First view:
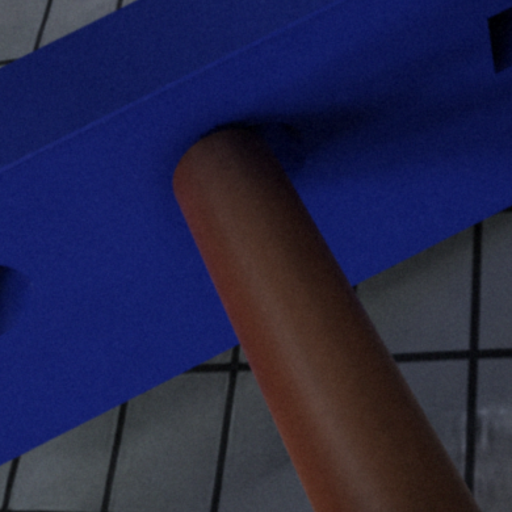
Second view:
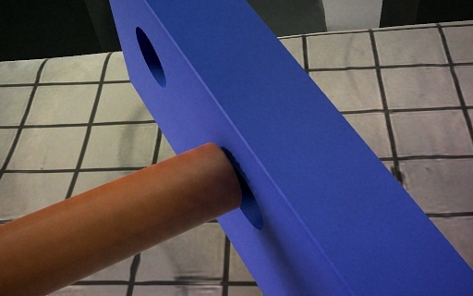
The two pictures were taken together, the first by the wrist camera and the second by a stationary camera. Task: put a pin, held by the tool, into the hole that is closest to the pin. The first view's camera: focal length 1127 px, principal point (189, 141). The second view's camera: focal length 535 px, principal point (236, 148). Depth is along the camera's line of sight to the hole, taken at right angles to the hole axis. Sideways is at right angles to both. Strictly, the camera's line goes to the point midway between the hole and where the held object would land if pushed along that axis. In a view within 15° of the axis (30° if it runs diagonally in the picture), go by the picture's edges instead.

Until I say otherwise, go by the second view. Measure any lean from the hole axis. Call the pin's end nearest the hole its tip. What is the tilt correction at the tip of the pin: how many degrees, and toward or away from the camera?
5.3° toward the camera
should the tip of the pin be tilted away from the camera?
no
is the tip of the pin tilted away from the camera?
yes
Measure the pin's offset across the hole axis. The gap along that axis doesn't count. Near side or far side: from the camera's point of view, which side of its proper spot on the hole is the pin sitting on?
Near side
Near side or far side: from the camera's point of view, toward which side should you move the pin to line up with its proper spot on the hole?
Far side
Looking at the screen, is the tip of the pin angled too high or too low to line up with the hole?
Too low
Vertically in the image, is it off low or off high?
High
